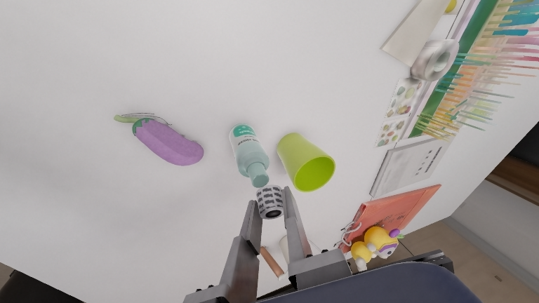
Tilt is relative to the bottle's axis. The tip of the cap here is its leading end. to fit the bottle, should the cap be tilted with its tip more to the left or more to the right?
left

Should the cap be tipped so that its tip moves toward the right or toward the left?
Its tip should move toward the left.

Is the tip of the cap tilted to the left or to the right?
The tip is tilted to the right.

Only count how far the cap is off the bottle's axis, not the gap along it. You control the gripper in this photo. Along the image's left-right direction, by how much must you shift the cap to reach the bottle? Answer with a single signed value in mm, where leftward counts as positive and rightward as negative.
+3.6 mm

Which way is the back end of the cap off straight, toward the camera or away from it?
Away from the camera, by 9°.

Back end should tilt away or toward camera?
toward

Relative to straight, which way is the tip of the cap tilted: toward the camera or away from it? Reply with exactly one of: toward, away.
toward
